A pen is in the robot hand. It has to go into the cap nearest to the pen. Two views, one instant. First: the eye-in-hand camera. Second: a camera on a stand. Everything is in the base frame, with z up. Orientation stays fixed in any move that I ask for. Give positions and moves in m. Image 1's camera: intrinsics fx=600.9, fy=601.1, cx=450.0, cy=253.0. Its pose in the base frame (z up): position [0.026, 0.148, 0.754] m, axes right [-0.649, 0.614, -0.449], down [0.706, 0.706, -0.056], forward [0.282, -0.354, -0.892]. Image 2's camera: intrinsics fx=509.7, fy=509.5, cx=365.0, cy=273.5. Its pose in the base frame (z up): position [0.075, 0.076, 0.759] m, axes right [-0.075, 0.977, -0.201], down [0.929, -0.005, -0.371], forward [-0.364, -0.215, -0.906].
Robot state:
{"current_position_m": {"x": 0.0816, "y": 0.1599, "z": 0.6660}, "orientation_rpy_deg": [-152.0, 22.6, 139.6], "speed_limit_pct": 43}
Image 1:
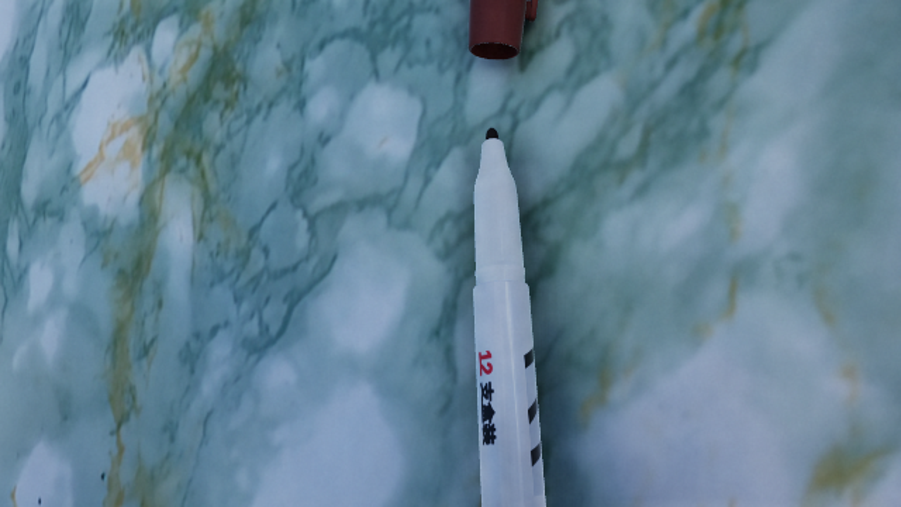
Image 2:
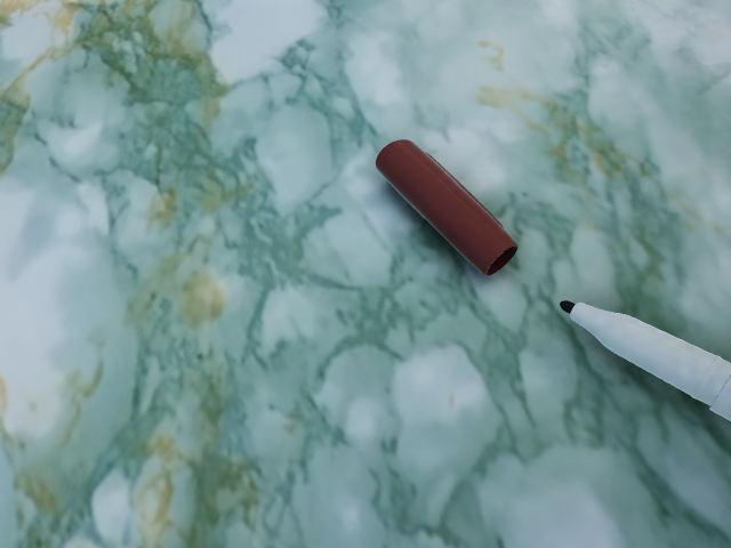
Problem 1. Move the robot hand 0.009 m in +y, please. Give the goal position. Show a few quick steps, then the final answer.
Now at {"x": 0.0816, "y": 0.1599, "z": 0.6660}
Move by {"x": 0.0000, "y": 0.0090, "z": 0.0000}
x: 0.0816 + 0.0000 = 0.0816
y: 0.1599 + 0.0090 = 0.1689
z: 0.6660 + 0.0000 = 0.6660
Answer: {"x": 0.0816, "y": 0.1689, "z": 0.6660}
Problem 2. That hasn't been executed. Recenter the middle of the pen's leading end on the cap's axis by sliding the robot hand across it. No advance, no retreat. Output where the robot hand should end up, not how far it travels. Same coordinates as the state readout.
{"x": 0.0827, "y": 0.1586, "z": 0.6637}
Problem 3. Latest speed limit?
43%
